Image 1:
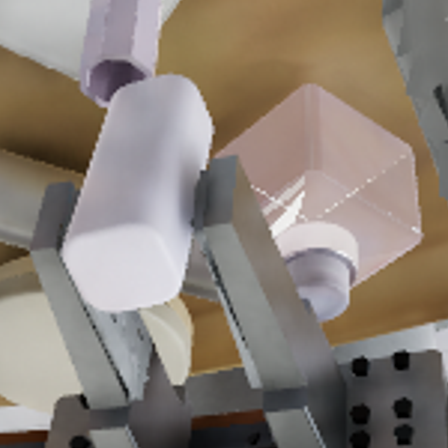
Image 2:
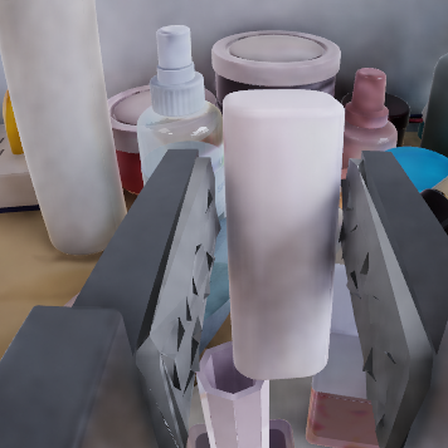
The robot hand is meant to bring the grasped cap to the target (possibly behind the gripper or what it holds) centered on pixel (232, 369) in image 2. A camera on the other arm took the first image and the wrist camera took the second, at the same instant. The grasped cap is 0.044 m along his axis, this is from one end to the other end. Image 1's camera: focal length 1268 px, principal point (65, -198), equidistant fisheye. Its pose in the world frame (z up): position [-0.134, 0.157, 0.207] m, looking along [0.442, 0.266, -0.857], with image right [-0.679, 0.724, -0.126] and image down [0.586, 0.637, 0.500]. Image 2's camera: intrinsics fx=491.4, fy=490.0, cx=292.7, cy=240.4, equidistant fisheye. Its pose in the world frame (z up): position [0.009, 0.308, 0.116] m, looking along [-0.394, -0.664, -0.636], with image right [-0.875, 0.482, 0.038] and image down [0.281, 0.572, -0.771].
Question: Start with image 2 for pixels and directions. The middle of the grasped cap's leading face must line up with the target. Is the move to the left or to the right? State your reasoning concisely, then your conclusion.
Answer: Leading end at (278, 349), target at (232, 369)
Gap along the axis ≈ 9.1 mm
Pushed straight on, it lands at (278, 378)
Its miss has a component of 45.5 px to the right
Scale that way ≈ 5.23 px/mm
Offset = 45.5 / 5.23 = 8.7 mm
=> Left
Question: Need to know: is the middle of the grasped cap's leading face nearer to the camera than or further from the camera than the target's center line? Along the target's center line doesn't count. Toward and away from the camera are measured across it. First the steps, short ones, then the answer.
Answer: Image 2: leading end at (278, 349), target at (232, 369)
Image 1: leading end at (162, 116), target at (116, 82)
Let g be the gap along the axis, d the offset away from image 2's camera, and s the offset to the right in image 2
s ≈ 8.7 mm
In image 2 it looks 2.8 mm out along the axis: 0.58 g + 0.81 d - 0.06 s = 2.8
In image 1 it looks 4.9 mm out along the axis: 0.68 g - 0.65 d - 0.33 s = 4.9
Solving: g = 9.1 mm, d = -2.4 mm
=> Nearer
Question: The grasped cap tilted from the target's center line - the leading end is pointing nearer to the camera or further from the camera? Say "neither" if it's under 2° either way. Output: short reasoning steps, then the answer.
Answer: Leading end at (278, 349)
30 mm back along its center line: (280, 188)
If it were straight, that would be at (283, 210)
The difference has a component of 26.4 px further from the camera
At about 4.07 px/mm, that's 26.4 / 4.07 = 6.5 mm
Its tail end leans asin(6.5 / 30) = 13° that way, so its leading end points nearer to the camera
=> Nearer
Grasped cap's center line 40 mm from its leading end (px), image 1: (124, 256)
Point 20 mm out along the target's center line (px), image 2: (225, 298)
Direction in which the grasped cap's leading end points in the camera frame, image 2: [-0.02, 0.89, 0.45]
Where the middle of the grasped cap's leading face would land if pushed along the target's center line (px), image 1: (165, 81)
